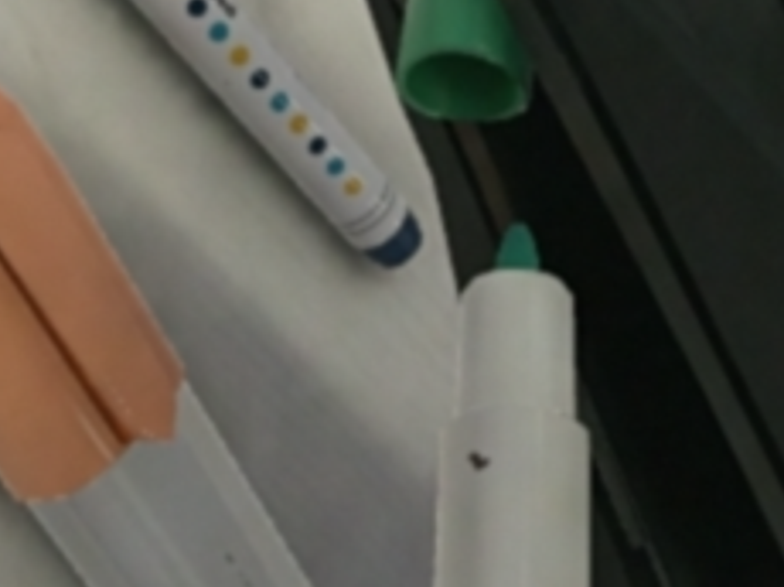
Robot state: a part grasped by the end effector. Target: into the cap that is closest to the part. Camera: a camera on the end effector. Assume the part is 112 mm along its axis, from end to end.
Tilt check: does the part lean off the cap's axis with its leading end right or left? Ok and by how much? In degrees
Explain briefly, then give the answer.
Leading end at (518, 224)
20 mm back along its center line: (514, 448)
If it were straight, that would be at (494, 443)
The difference has a component of 20.2 px right
At about 12.56 px/mm, that's 20.2 / 12.56 = 1.6 mm
Its back end leans asin(1.6 / 20) = 5° that way, so its leading end points left
=> left, 5 degrees
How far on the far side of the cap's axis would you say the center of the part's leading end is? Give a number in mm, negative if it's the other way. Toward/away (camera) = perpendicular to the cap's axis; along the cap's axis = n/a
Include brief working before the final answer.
Leading end at (518, 224), cap at (461, 87)
Gap along the axis ≈ 12.3 mm
Pushed straight in, it lands at (530, 105)
Its miss has a component of 9.5 px away from the camera
Scale that way ≈ 6.43 px/mm
Offset = 9.5 / 6.43 = 1.5 mm
=> 1.5
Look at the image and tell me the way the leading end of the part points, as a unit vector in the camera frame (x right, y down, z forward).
[0.00, -0.91, 0.41]
